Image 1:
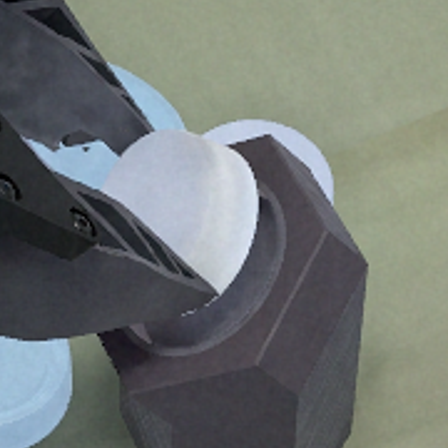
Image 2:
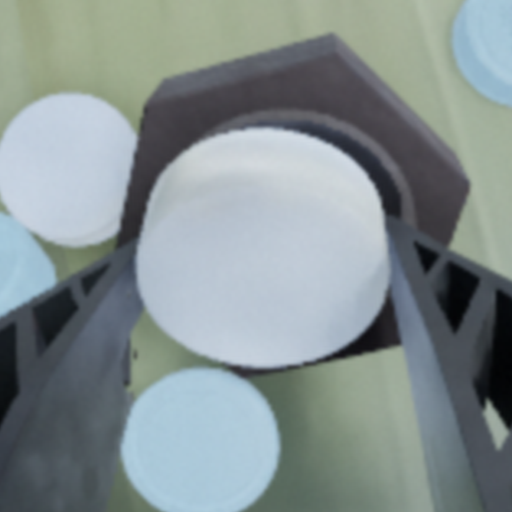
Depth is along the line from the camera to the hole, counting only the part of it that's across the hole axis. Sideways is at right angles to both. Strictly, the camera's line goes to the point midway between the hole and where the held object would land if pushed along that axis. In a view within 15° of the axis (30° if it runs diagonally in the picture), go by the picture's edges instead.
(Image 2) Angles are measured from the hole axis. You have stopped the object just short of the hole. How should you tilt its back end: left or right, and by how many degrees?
Left, 3.5°
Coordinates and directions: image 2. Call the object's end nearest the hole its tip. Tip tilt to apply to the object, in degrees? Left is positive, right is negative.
-3.5°
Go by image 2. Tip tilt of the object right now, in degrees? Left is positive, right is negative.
+3.5°
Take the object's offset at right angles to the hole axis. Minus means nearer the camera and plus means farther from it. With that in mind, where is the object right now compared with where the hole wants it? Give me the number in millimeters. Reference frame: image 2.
-3 mm
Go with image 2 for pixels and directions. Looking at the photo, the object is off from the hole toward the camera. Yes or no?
Yes
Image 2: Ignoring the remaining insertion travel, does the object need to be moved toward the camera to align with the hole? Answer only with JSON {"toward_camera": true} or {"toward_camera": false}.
{"toward_camera": false}
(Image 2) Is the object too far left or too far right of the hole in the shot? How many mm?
Left, 3 mm
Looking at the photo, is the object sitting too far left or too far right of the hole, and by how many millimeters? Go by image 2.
Too far left, 3 mm
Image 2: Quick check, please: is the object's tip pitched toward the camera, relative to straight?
Yes
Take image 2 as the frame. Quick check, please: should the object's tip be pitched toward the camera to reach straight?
No
